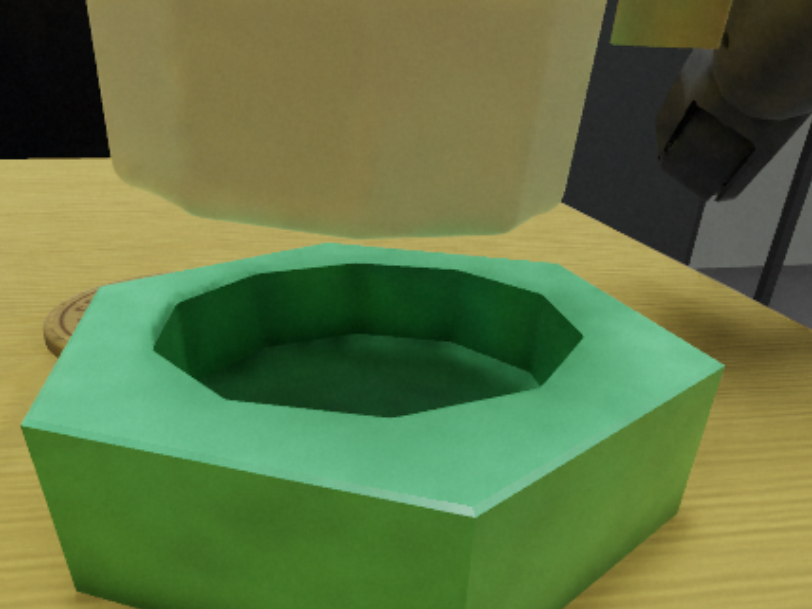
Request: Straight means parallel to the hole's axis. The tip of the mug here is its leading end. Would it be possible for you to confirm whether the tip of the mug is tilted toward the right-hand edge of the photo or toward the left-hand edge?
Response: It is tilted toward the left-hand edge.

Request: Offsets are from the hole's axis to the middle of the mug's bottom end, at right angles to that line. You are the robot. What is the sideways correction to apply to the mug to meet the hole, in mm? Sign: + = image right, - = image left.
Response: +4.9 mm

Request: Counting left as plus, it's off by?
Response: 4.9 mm

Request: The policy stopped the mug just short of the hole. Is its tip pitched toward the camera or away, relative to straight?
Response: Its tip is pitched away from the camera.

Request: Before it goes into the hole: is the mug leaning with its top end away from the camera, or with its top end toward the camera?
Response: toward

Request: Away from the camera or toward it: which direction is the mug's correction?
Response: Toward the camera.

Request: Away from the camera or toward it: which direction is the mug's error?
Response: Away from the camera.
